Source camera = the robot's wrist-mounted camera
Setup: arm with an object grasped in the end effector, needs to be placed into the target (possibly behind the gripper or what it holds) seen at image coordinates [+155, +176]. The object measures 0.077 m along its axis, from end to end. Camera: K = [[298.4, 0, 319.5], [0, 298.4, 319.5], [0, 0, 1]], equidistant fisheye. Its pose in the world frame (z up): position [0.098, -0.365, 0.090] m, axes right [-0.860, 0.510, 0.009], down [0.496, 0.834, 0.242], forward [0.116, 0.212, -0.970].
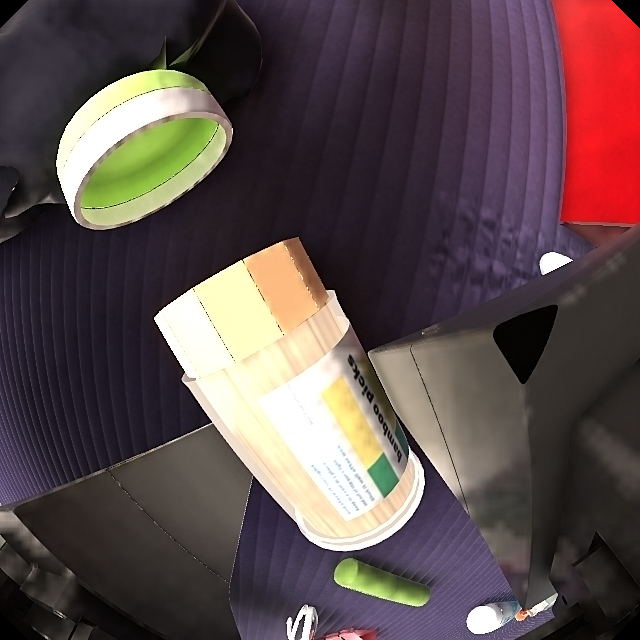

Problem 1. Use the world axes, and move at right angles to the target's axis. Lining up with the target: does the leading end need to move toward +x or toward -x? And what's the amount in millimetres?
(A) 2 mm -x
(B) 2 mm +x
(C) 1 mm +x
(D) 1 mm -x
B
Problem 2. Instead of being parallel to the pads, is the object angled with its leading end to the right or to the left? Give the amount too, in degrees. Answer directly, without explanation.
0 degrees
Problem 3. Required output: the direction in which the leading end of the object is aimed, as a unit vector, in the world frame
[-0.06, -1.00, -0.01]
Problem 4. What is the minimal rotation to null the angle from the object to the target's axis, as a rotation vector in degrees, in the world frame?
[-1, 0, 3]
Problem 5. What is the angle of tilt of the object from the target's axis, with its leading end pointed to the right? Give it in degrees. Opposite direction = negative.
3
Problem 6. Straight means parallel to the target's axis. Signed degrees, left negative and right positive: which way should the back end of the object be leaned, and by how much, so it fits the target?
+3°
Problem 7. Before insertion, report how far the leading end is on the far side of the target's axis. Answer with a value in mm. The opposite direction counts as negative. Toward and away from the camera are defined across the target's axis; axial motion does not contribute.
2
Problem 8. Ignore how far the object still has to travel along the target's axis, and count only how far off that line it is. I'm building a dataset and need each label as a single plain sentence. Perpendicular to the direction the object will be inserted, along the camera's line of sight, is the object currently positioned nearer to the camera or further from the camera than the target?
It is positioned further from the camera.
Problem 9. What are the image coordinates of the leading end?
[225, 277]
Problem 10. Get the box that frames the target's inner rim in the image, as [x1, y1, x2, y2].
[80, 118, 226, 225]
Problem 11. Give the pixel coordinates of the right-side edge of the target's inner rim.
[226, 137]
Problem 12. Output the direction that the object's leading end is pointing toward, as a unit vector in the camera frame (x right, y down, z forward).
[-0.46, -0.86, -0.21]
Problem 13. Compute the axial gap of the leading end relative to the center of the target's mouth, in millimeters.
32 mm
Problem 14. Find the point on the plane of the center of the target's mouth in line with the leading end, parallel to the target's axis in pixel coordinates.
[165, 173]
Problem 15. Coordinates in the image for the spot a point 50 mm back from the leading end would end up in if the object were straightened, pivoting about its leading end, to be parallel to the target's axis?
[330, 432]
